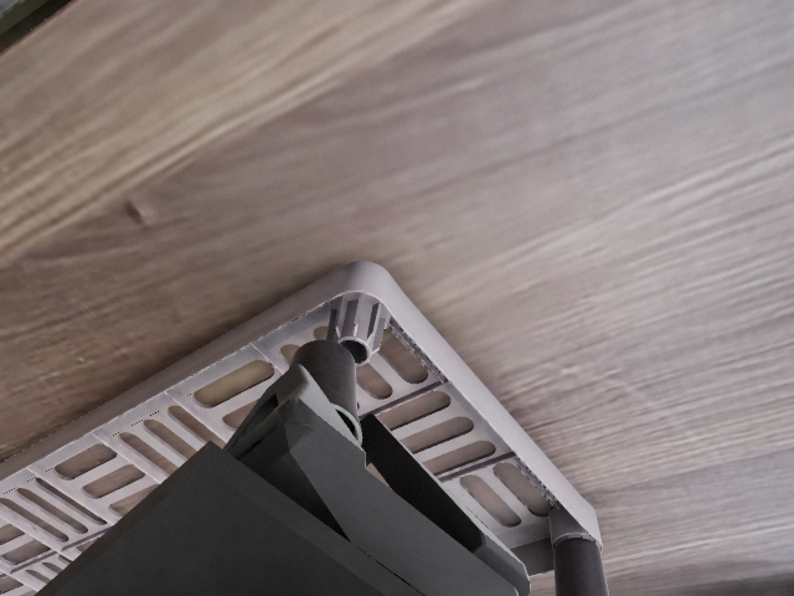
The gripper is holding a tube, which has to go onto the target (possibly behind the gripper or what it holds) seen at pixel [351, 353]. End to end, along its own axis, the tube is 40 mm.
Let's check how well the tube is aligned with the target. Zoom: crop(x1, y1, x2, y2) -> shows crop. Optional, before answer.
crop(240, 270, 410, 440)
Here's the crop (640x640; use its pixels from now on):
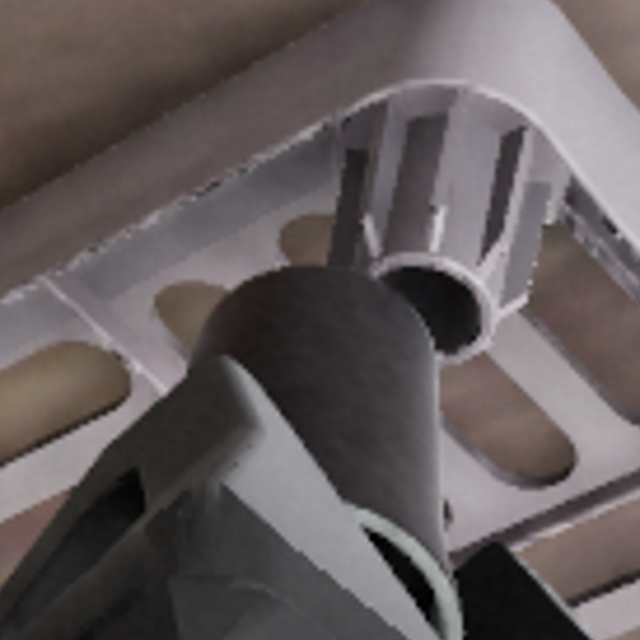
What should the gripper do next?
Swing the tube's tail end 5° left and 12° farther from the camera, pivoting on its leading end. Move the tube 8.5 mm right and 4.2 mm closer to the camera. Then guide it straight on.
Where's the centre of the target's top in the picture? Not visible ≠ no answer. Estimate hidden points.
[420, 314]
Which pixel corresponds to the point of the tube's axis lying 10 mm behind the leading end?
[309, 422]
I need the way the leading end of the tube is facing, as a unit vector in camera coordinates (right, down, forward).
[-0.04, -0.46, 0.89]
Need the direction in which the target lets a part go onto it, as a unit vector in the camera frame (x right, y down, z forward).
[0.10, -0.61, 0.78]
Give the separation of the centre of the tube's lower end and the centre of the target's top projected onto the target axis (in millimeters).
4.9
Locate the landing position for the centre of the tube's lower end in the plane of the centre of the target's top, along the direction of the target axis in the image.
[325, 325]
